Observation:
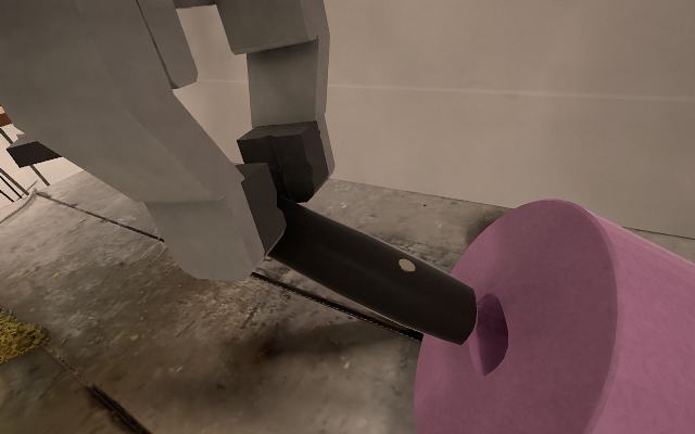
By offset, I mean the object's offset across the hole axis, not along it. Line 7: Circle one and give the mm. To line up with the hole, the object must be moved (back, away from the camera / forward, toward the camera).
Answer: Back, away from the camera, 2.1 mm
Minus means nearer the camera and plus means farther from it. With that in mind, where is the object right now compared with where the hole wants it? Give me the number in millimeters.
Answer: -2.1 mm
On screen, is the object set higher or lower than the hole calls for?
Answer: higher
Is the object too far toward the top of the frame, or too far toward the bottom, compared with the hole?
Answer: Too far toward the top
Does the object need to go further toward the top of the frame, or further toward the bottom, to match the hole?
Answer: Further toward the bottom
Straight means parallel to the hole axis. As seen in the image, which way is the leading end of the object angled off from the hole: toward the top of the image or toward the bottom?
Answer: bottom
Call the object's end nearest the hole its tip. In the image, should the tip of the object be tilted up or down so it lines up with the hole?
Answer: up
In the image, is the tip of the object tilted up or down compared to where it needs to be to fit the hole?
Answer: down
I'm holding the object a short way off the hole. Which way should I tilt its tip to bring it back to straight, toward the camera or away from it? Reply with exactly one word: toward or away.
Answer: away
